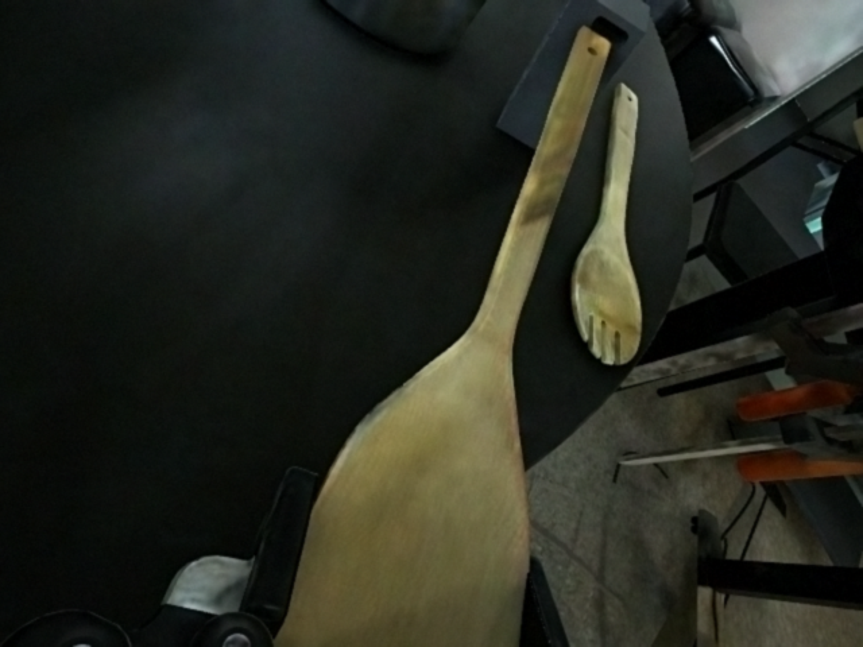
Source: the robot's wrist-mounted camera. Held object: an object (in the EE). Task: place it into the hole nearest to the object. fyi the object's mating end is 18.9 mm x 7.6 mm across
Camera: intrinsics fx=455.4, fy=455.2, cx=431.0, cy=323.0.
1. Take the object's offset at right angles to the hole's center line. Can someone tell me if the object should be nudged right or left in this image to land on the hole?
It should be nudged right.
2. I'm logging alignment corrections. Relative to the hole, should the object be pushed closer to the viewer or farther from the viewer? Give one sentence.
It should be pushed closer to the viewer.
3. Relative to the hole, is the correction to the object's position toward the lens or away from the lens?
Toward the lens
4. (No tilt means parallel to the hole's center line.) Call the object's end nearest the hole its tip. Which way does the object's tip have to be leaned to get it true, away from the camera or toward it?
Away
